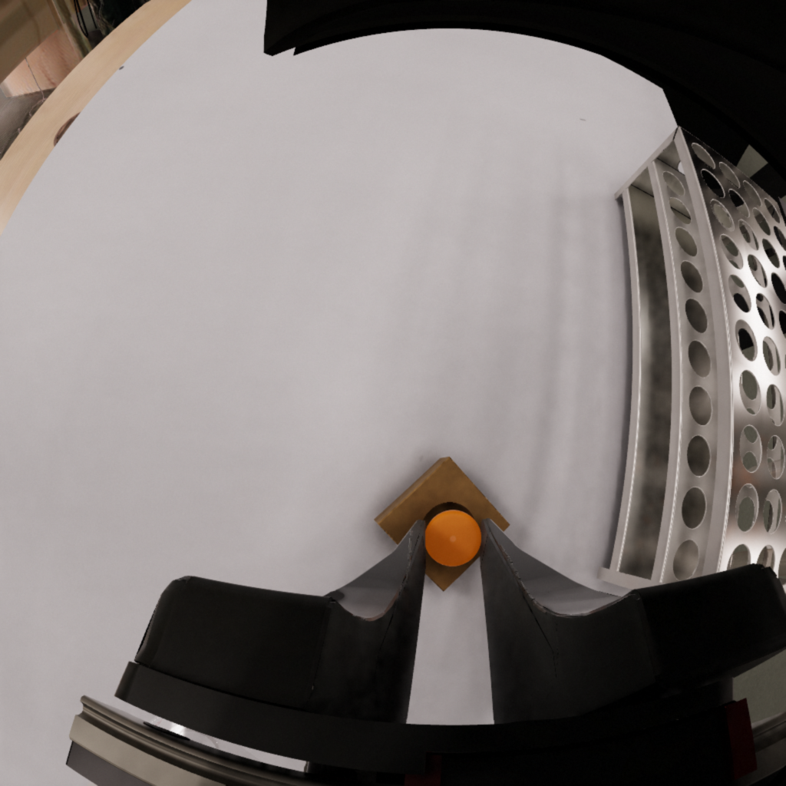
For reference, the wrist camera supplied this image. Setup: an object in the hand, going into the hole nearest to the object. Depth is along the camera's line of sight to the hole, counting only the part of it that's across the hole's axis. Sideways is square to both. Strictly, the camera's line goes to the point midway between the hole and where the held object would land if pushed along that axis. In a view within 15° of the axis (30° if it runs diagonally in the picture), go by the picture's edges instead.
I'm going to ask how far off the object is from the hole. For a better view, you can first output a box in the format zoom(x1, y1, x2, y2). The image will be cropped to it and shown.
zoom(350, 450, 480, 580)
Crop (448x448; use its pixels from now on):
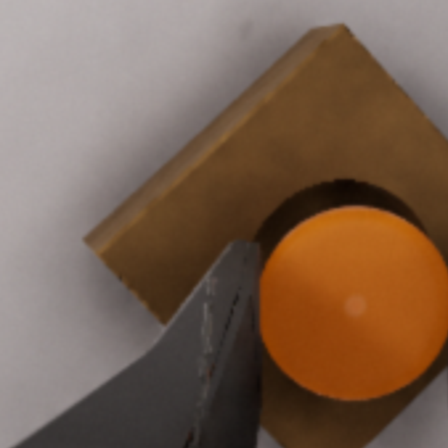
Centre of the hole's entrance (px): (341, 277)
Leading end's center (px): (353, 298)
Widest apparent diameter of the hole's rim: 197 px
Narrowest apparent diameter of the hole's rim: 185 px
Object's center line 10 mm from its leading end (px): (355, 305)
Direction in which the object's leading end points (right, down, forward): [0.13, 0.27, 0.95]
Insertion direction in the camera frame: [-0.15, 0.20, 0.97]
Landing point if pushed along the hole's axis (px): (342, 292)
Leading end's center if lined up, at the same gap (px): (352, 282)
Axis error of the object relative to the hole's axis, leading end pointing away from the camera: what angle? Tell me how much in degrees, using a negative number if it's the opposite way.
16.5
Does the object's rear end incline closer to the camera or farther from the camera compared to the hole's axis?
Closer
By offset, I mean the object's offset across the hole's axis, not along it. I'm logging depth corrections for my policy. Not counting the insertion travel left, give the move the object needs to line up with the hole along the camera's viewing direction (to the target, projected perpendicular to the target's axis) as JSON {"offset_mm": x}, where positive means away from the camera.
{"offset_mm": -0.9}
